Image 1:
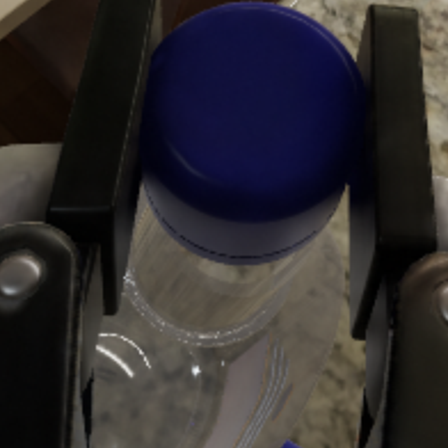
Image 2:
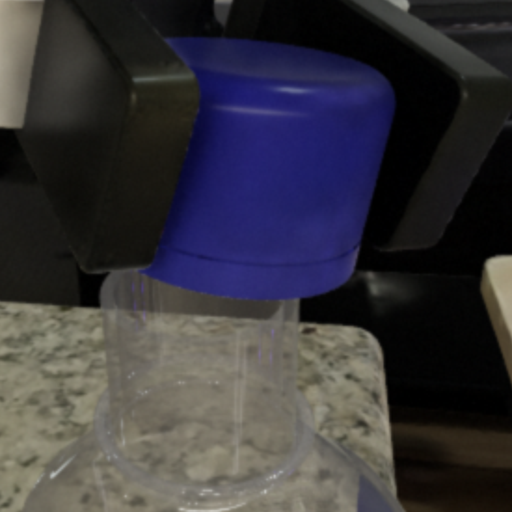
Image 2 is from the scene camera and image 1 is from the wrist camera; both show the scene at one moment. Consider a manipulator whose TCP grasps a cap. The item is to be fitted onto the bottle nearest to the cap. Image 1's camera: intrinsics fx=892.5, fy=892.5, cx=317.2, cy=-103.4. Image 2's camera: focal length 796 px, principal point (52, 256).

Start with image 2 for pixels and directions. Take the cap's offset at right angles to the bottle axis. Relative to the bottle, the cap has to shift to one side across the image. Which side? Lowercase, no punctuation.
left
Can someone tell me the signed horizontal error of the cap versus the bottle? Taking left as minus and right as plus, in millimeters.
+3.2 mm
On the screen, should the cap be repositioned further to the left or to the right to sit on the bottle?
It should be repositioned further to the left.
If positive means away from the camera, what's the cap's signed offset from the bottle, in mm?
-2.9 mm
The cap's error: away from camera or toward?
Toward the camera.
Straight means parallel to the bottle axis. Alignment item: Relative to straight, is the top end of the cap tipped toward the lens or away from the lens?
The top end is tipped 5.0° away from the lens.
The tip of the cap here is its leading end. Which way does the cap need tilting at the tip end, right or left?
Right
